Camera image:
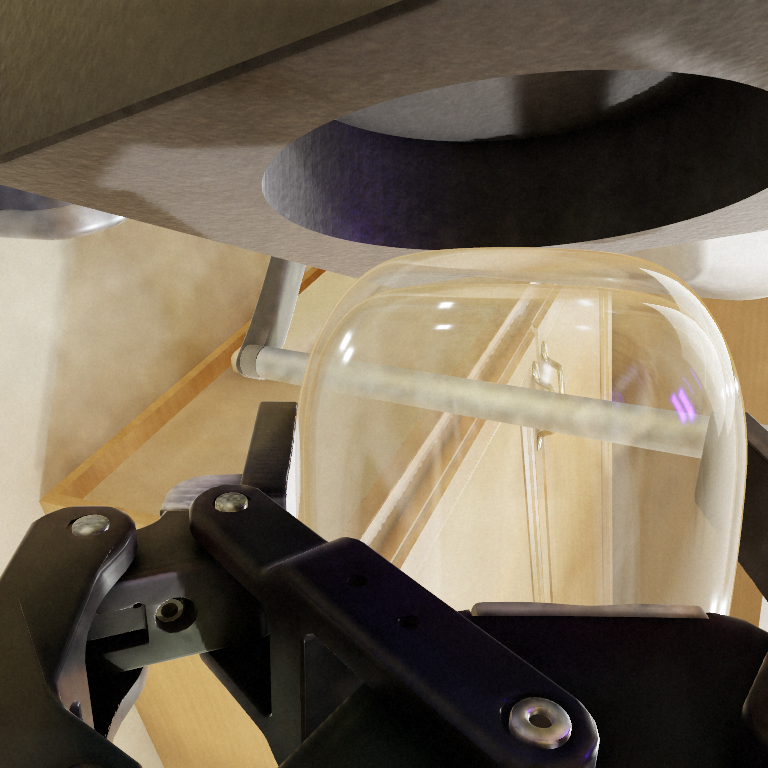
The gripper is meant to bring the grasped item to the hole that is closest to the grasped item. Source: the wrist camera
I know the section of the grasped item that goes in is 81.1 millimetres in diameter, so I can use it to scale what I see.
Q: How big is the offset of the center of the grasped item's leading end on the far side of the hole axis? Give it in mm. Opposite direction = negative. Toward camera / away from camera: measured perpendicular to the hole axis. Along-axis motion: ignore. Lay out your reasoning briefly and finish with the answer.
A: Leading end at (517, 260), hole at (522, 188)
Gap along the axis ≈ 6.8 mm
Pushed straight in, it lands at (515, 225)
Its miss has a component of 36.1 px further from the camera
Scale that way ≈ 1.56 px/mm
Offset = 36.1 / 1.56 = 23.1 mm
Answer: 23.1

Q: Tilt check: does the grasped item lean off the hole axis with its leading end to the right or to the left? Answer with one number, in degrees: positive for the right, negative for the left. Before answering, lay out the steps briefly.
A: Leading end at (517, 260)
50 mm back along its center line: (508, 518)
If it were straight, that would be at (529, 523)
The difference has a component of 21.4 px to the left
At about 5.3 px/mm, that's 21.4 / 5.3 = 4.0 mm
Its back end leans asin(4.0 / 50) = 5° that way, so its leading end points to the right
Answer: 5

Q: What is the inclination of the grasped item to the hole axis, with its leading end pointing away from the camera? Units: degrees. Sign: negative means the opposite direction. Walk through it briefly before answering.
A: If it were straight, the grasped item would be seen about 78° from end-on
It's seen about 84° from end-on
Its back end leans 84 - 78 = 6° further from the camera, so its leading end points nearer to the camera
Answer: -6

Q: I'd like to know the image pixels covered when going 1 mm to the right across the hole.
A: 6.2

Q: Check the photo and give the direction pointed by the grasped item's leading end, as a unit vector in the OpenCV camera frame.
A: [0.03, -1.00, -0.05]

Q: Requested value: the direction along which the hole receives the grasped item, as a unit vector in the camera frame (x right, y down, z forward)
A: [-0.03, -1.00, 0.07]

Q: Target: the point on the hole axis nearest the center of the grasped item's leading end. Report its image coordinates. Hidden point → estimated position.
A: (524, 229)
